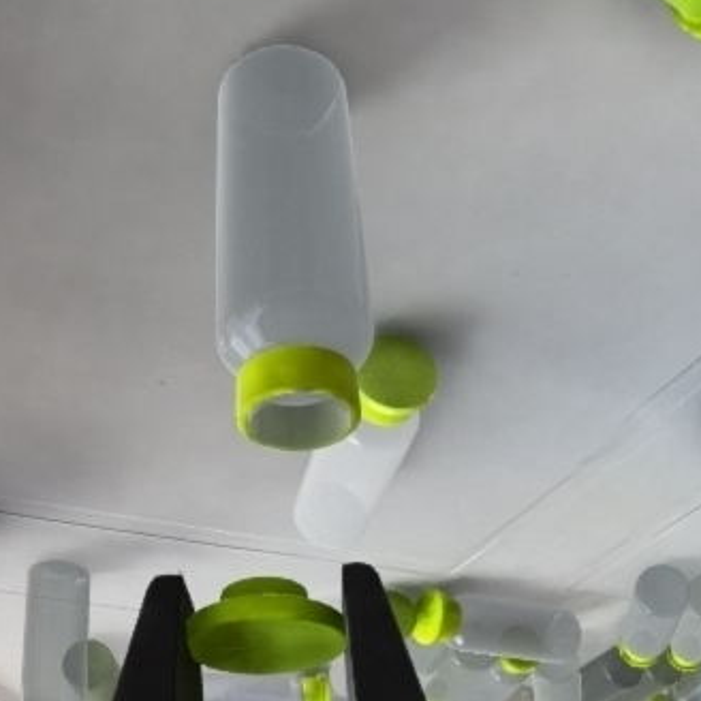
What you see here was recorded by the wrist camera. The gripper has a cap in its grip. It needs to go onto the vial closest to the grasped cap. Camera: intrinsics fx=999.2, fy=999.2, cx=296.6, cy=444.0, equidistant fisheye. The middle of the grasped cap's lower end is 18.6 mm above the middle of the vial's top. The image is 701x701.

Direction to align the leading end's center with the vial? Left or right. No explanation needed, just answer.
right

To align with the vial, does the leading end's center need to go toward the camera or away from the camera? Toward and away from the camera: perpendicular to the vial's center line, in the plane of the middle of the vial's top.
toward

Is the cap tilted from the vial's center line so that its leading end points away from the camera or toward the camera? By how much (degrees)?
away, 2°
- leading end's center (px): [264, 593]
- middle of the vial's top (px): [299, 422]
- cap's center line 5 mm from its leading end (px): [265, 635]
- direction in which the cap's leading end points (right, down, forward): [-0.05, -0.85, 0.53]
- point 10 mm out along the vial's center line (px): [304, 500]
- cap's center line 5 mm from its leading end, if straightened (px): [265, 636]
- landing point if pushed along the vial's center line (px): [258, 446]
